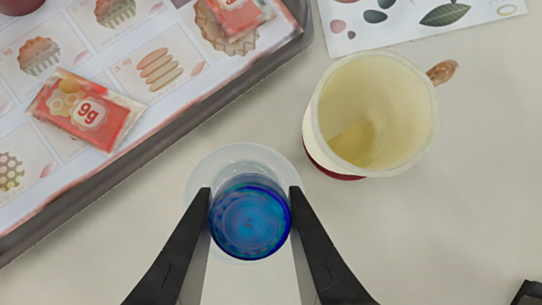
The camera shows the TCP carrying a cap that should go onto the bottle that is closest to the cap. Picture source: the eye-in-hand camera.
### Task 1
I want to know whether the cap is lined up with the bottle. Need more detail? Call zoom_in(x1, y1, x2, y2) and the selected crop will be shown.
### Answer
zoom_in(170, 130, 330, 290)
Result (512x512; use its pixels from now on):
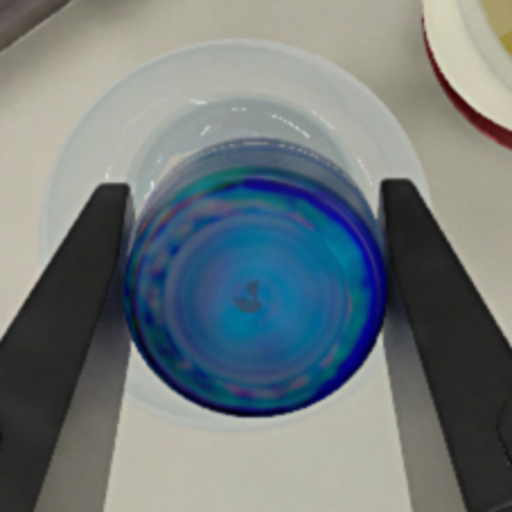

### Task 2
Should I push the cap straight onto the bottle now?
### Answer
Not yet. Tilt the cap's rear end 16° toward the top of the picture, pivoting on its leading end. Shift the cap 3.5 mm to the left and 2.0 mm toward the top of the picture. Then slide it straight on.
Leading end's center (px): [257, 255]
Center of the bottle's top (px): [231, 237]
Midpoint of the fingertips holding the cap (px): [241, 204]

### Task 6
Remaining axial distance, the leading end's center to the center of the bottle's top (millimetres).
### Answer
Unclear from nearly end-on: probably 5 to 22 mm. A side view would settle it.
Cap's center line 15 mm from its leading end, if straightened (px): [257, 262]
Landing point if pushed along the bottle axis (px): [257, 251]
